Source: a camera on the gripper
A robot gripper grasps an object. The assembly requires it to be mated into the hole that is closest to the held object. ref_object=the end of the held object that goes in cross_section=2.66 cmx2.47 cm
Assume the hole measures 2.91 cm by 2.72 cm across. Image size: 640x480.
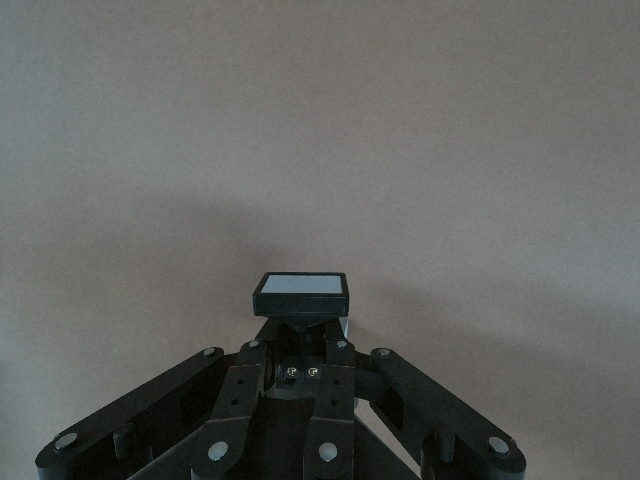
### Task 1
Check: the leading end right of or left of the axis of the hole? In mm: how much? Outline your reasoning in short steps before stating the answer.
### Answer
Leading end at [304, 367], hole at [275, 373]
Gap along the axis ≈ 5.7 mm
Pushed straight in, it lands at [304, 376]
Its miss has a component of 28.8 px right
Scale that way ≈ 1.57 px/mm
Offset = 28.8 / 1.57 = 18.3 mm
Final answer: right, 18.3 mm
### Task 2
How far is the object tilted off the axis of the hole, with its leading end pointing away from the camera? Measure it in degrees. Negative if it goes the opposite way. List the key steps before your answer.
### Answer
If it were straight, the object would be seen about 60° from end-on
It's seen about 48° from end-on
Its back end leans 60 - 48 = 12° toward the camera, so its leading end points away from the camera
Final answer: +12
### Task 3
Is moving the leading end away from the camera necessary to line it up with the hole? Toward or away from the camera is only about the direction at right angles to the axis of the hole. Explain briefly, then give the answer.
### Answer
Leading end at [304, 367], hole at [275, 373]
Gap along the axis ≈ 5.7 mm
Pushed straight in, it lands at [304, 376]
Its miss has a component of 1.9 px toward the camera
Scale that way ≈ 0.92 px/mm
Offset = 1.9 / 0.92 = 2.1 mm
Final answer: yes
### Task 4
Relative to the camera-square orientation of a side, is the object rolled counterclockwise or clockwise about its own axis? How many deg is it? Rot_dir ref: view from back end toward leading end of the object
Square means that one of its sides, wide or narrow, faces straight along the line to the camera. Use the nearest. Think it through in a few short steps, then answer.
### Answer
Across its leading end, its midline runs from [283, 367] to [325, 368]
Square to the camera, that would run from [283, 368] to [325, 366]
So it's rolled about 6° clockwise
Final answer: clockwise, 6°
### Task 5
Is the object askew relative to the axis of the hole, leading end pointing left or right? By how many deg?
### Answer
right, 6°
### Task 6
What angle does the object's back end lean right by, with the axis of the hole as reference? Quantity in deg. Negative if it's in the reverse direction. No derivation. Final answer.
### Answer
-6
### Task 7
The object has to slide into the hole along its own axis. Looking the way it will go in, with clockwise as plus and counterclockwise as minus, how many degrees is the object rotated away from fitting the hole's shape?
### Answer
-11°
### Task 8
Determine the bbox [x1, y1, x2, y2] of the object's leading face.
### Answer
[280, 354, 325, 382]
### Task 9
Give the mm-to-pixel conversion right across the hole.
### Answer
1.6
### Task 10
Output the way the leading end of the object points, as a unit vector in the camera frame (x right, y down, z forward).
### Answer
[0.00, 0.96, 0.26]
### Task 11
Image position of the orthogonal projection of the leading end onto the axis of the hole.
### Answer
[276, 364]
